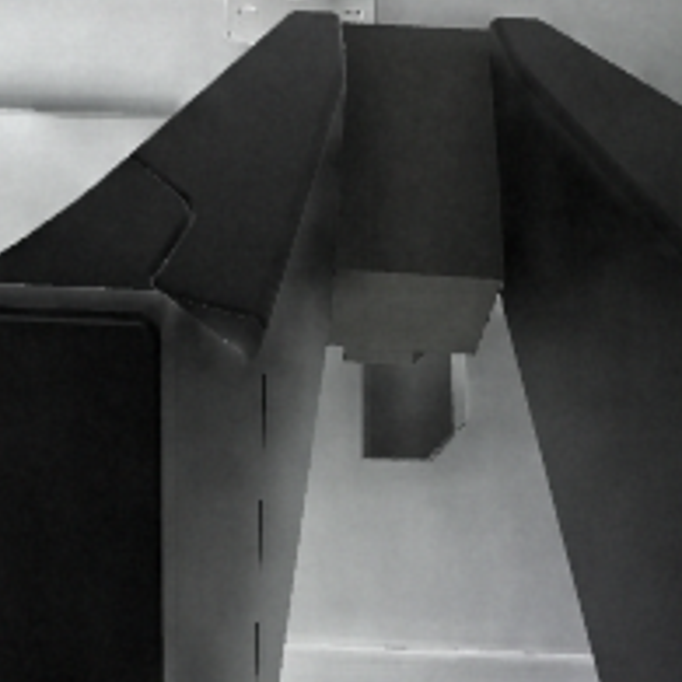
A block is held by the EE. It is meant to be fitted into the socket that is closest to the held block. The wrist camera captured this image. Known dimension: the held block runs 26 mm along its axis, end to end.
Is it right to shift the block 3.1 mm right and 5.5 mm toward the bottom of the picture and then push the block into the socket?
Not yet. Swing the block's tail end 11° toward the bottom of the picture, pivoting on its lower end. Then make that move, and slide it straight in.
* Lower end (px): (389, 274)
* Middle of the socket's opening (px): (413, 358)
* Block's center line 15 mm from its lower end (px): (403, 204)

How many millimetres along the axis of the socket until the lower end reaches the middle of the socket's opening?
Hard to tell from nearly end-on: roughly 6 to 22 mm. A side view would settle it.
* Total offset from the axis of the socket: 6.4 mm
